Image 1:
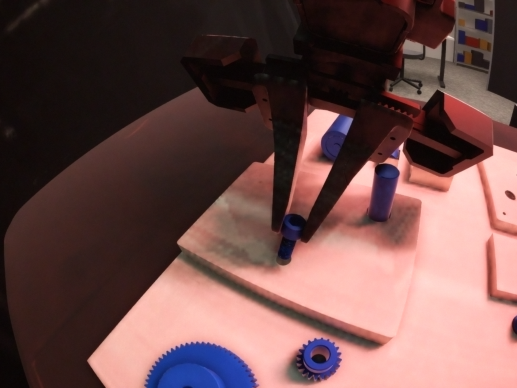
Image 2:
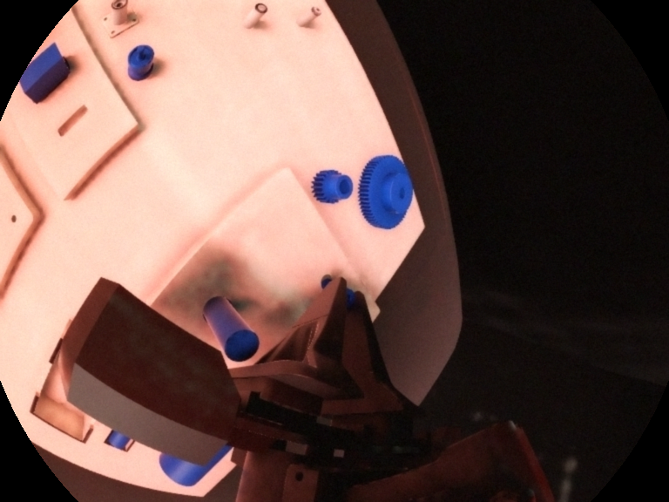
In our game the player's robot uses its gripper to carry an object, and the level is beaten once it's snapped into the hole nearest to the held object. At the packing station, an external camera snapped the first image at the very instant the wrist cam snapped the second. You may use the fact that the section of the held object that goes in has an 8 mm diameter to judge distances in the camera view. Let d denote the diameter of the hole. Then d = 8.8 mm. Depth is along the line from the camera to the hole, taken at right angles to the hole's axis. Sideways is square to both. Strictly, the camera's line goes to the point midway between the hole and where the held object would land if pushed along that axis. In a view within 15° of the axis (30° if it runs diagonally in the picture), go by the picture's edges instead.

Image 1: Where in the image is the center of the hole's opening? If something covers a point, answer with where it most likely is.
[283, 259]

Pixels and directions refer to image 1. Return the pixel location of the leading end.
[284, 254]

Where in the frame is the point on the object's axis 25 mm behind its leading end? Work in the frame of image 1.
[293, 225]

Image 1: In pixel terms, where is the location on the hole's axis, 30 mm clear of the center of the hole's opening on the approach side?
[277, 226]

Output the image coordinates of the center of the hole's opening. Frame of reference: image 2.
[326, 280]

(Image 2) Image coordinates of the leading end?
[326, 284]

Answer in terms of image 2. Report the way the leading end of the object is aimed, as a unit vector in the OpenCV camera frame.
[-0.40, -0.19, 0.90]

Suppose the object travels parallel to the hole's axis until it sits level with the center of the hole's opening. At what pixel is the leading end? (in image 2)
[325, 283]

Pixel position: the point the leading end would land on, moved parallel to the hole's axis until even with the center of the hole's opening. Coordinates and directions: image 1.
[284, 256]

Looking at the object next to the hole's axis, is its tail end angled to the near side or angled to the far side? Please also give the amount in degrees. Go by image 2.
Unclear from this view: probably between 30° to the near side and 2° to the near side. I'd look again from closer, or from another side.

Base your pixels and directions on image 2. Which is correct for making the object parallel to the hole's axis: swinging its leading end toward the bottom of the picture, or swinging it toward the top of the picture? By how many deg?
Can't tell exactly from this view: probably between 16° up and 12° down. I'd look again from closer, or from another side.

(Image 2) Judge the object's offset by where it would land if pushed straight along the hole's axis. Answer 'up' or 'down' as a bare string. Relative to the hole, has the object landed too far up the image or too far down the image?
down

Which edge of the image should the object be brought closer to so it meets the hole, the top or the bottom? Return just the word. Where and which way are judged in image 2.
top
